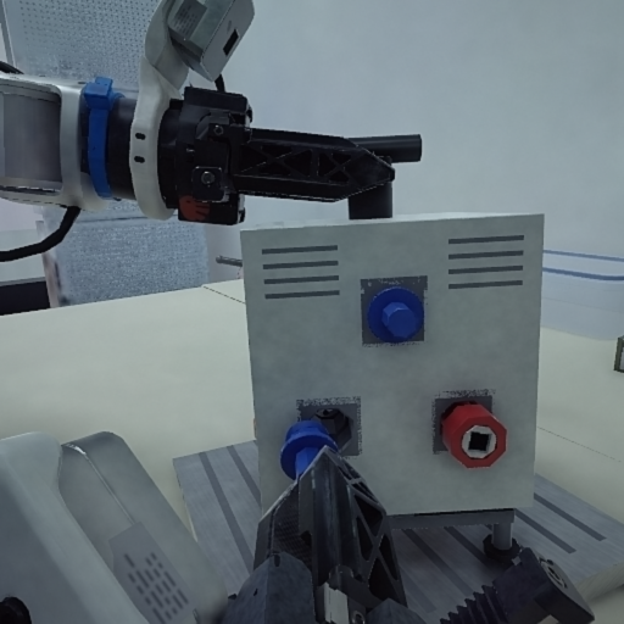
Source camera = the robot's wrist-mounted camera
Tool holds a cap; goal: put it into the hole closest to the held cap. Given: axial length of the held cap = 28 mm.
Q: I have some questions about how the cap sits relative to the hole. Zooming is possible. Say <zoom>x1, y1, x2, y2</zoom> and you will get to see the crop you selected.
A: <zoom>190, 330, 360, 500</zoom>
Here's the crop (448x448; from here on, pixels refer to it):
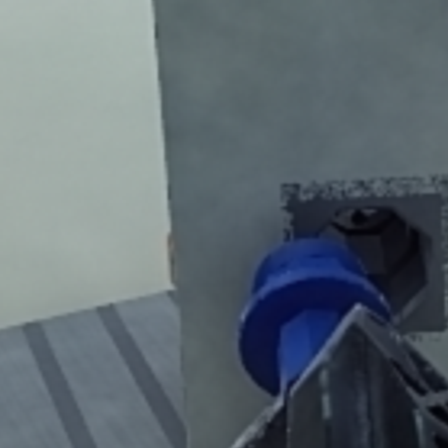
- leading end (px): (308, 279)
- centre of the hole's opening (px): (370, 265)
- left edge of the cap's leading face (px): (254, 285)
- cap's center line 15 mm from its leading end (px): (316, 339)
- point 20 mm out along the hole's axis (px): (377, 324)
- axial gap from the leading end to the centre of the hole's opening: 4.9 mm
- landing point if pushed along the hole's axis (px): (308, 266)
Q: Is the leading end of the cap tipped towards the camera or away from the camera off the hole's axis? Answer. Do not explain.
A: towards
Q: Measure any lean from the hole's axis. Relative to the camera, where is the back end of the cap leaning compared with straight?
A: Away from the camera
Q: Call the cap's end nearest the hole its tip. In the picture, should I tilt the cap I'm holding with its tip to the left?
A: No
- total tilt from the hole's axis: 10°
